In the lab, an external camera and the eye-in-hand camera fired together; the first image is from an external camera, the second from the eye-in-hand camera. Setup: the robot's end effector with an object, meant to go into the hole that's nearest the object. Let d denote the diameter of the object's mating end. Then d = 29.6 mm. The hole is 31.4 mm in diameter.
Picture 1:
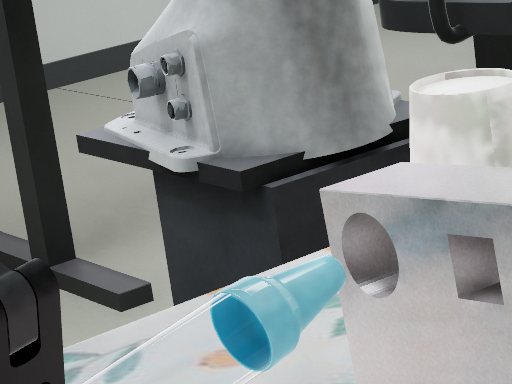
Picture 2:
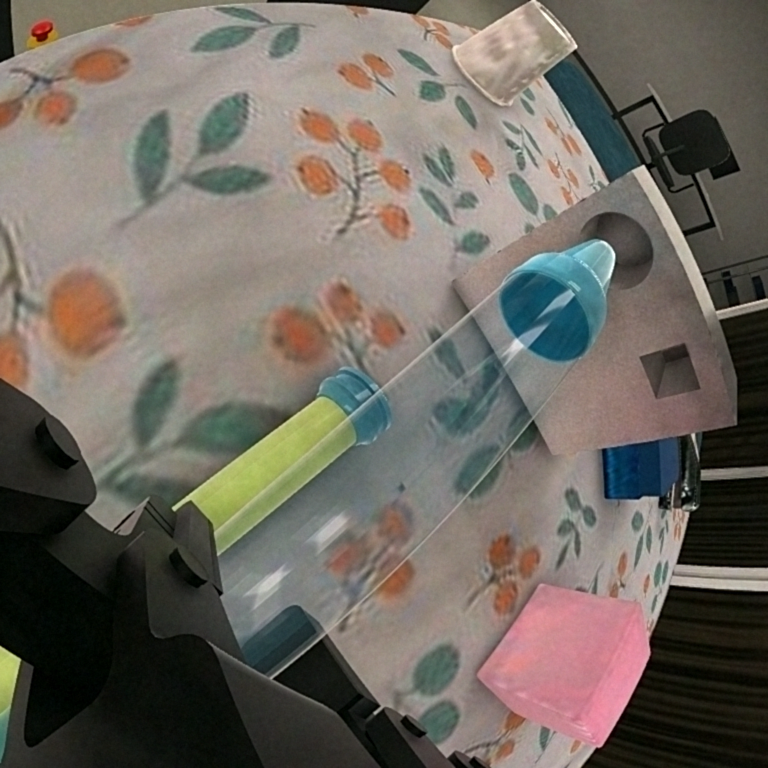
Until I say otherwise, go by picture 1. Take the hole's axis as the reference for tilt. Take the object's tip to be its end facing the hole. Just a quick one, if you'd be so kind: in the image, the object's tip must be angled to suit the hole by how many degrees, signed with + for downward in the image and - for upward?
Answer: +12°

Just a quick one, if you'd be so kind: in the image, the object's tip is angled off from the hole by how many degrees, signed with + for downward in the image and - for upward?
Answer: -12°

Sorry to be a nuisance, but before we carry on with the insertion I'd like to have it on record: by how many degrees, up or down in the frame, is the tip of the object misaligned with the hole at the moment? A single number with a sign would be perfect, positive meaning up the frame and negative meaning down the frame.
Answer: +12°

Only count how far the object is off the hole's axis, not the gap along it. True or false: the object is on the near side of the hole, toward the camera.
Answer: False
